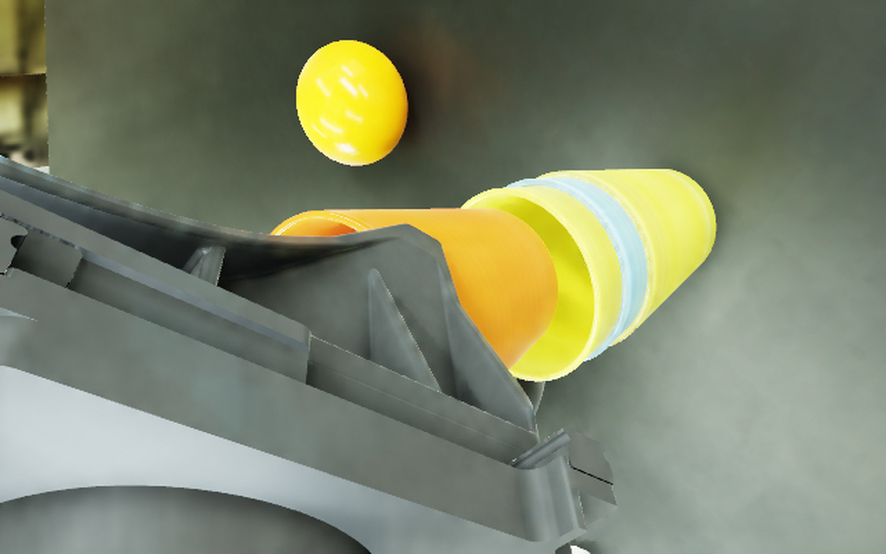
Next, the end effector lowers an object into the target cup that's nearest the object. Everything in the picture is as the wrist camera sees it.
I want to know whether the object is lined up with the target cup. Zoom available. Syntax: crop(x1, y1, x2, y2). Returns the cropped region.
crop(320, 40, 710, 430)
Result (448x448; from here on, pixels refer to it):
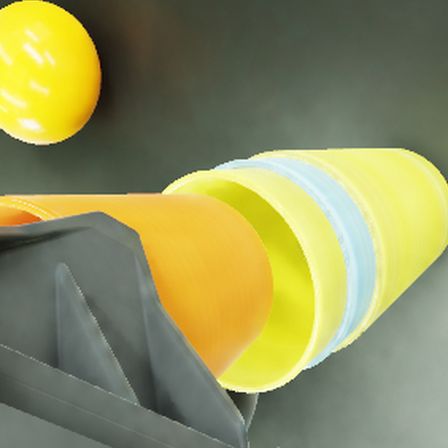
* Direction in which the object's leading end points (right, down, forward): [0.61, -0.23, 0.76]
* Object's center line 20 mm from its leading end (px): (165, 291)
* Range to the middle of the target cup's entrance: 27.2 cm
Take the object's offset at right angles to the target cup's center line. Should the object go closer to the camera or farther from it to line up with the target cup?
Farther
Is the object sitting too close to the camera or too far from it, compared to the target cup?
Too close
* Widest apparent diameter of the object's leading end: 168 px
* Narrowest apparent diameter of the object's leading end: 134 px
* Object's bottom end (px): (201, 276)
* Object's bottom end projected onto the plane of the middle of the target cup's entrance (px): (224, 266)
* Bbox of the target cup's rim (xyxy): [145, 178, 314, 386]
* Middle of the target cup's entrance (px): (222, 284)
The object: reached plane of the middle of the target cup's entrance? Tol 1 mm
No
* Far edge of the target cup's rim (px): (155, 311)
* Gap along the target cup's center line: 12.2 mm
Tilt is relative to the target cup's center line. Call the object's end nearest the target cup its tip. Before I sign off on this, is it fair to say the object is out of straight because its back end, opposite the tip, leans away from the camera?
No
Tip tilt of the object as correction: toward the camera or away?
As correction, the tip should be tilted 7.9° toward the camera.
